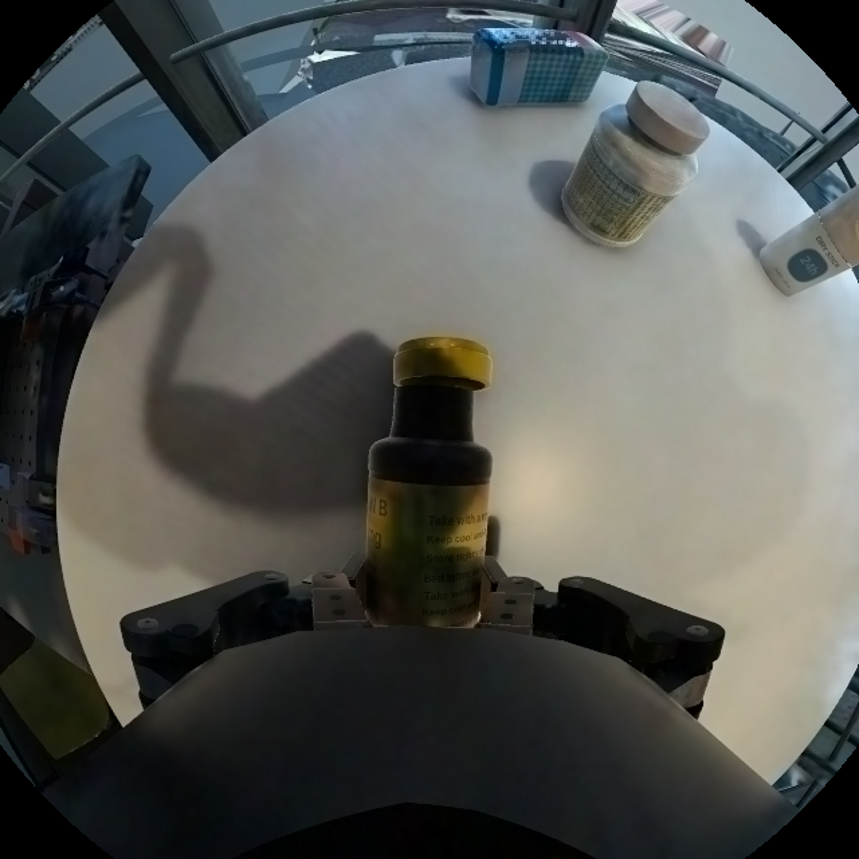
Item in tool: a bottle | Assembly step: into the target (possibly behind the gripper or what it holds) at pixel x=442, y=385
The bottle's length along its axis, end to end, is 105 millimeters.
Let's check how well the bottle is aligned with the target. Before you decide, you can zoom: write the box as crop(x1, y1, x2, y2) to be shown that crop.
crop(270, 280, 620, 630)
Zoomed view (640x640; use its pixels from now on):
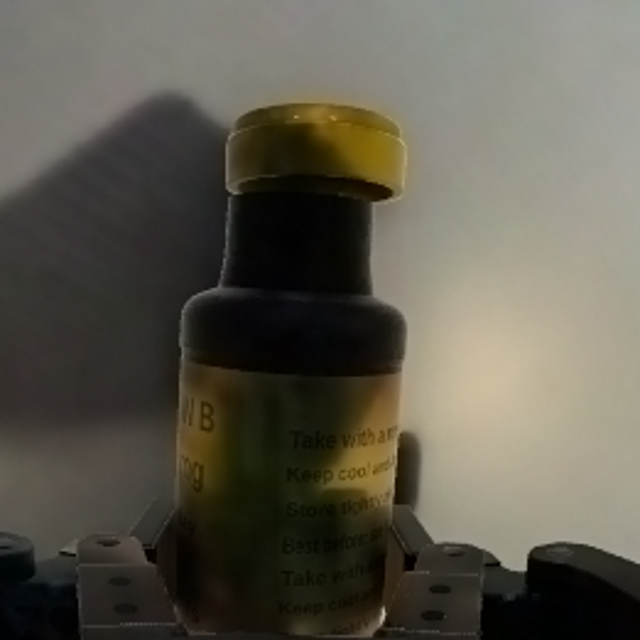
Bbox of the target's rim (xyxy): [236, 175, 394, 204]
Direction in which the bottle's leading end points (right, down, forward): [0.06, -1.00, 0.04]
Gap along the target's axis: 4 mm
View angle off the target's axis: 79°
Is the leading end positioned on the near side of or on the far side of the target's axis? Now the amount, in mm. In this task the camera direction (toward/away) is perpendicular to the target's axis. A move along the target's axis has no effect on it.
Can't tell exactly from this view: probably between 8 mm to the near side and 5 mm to the far side. A closer look or another angle would help.
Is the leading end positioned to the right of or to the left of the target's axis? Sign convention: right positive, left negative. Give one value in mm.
-3
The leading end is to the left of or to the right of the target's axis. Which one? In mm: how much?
Left, 3 mm
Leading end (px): x=301, y=203
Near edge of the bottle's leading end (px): x=301, y=191
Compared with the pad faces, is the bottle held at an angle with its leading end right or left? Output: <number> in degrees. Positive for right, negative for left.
2
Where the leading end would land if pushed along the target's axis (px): x=302, y=187
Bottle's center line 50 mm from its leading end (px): x=288, y=430
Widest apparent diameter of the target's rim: 158 px
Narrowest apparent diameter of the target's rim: 29 px
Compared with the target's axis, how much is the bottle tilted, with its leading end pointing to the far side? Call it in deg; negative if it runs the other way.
-1
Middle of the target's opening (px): x=314, y=191
